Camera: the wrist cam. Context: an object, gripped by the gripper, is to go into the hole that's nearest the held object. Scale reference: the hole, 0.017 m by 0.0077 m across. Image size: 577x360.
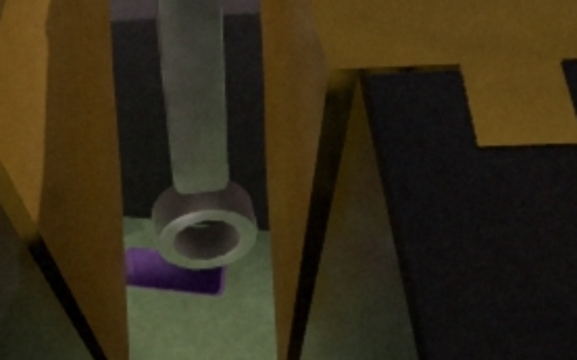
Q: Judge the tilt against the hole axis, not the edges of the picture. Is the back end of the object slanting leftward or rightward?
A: It slants leftward.
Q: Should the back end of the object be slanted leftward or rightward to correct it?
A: It should be slanted rightward.
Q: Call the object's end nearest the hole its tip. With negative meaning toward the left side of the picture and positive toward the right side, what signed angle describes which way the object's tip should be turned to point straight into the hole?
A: -2°
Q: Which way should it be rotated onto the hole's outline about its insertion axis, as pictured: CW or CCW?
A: CW
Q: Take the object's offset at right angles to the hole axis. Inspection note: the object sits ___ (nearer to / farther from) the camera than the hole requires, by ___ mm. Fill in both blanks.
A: Nearer to, 3.5 mm
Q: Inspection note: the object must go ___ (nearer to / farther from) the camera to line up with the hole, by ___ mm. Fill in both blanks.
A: Farther from, 3.5 mm
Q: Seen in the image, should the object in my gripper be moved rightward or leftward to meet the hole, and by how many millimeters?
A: Leftward, 5.7 mm
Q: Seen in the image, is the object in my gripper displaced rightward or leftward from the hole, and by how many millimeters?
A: Rightward, 5.7 mm
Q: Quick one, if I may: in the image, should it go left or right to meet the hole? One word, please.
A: left
